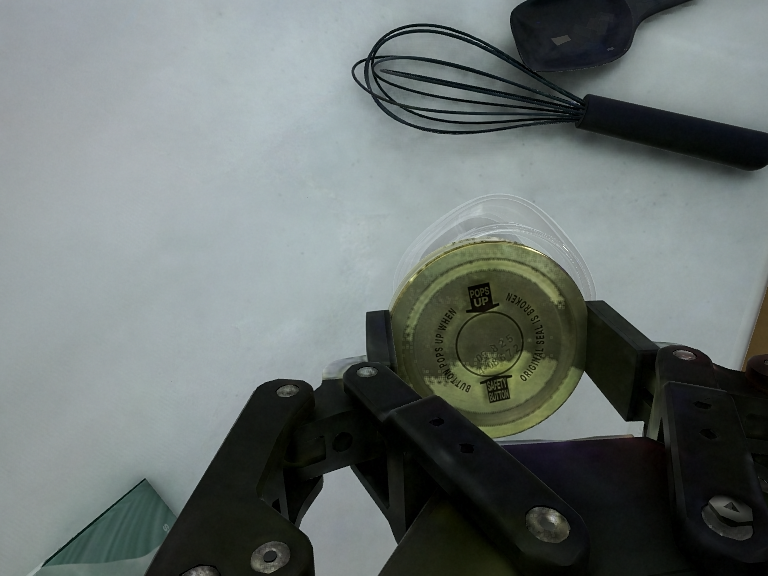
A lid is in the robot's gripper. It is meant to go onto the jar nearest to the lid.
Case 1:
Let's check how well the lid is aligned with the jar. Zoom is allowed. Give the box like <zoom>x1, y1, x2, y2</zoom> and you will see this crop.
<zoom>310, 150, 650, 490</zoom>
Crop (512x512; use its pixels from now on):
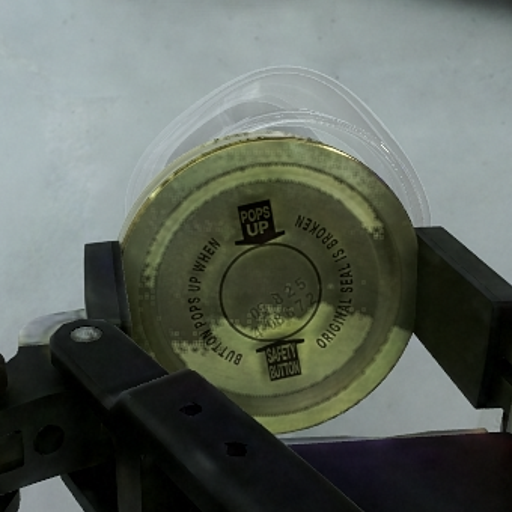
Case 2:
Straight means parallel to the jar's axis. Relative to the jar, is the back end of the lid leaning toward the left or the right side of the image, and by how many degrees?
Toward the right side, 7 degrees
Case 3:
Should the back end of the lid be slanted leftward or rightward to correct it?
It should be slanted leftward.
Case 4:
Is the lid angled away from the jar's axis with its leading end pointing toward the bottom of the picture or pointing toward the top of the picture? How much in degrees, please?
up, 6 deg
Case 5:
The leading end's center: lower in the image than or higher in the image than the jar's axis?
lower
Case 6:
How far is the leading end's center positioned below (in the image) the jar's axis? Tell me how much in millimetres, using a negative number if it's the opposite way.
7.0
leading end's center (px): (258, 278)
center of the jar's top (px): (298, 238)
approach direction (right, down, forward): [0.09, -0.10, 0.99]
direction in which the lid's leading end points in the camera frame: [-0.04, -0.20, 0.98]
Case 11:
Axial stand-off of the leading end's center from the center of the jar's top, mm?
Hard to tell when looking along the axis: roughly 2 to 21 mm. A look from the side would help.
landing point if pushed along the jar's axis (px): (252, 266)
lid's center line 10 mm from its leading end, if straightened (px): (262, 287)
